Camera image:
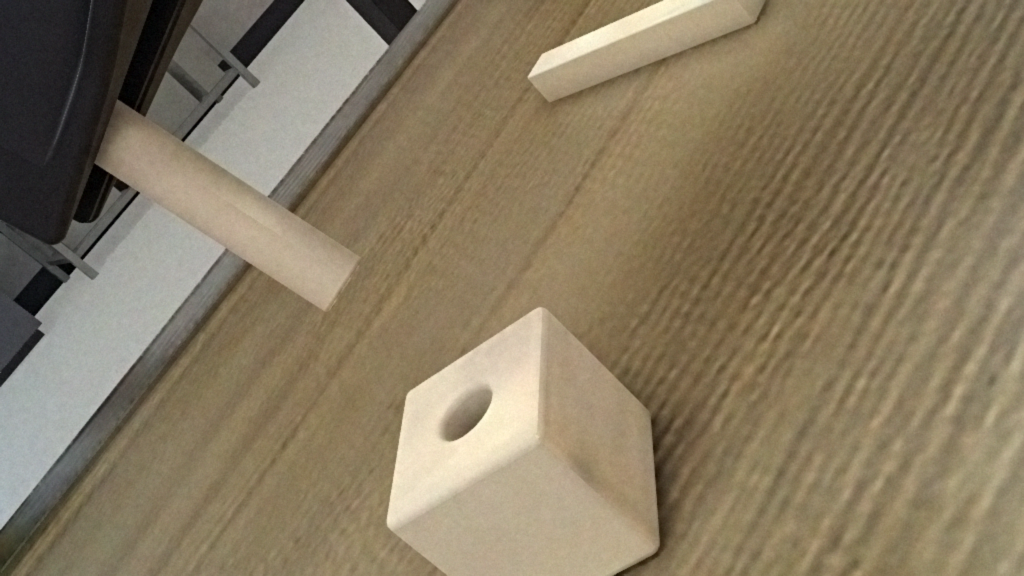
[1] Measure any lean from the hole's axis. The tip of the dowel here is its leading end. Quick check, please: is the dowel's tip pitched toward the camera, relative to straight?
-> Yes
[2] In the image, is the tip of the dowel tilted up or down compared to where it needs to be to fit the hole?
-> up
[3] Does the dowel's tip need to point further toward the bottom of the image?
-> Yes
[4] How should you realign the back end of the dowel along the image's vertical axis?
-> Tilt it up
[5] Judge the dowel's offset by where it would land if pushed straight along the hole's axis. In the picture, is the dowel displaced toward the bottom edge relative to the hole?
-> No
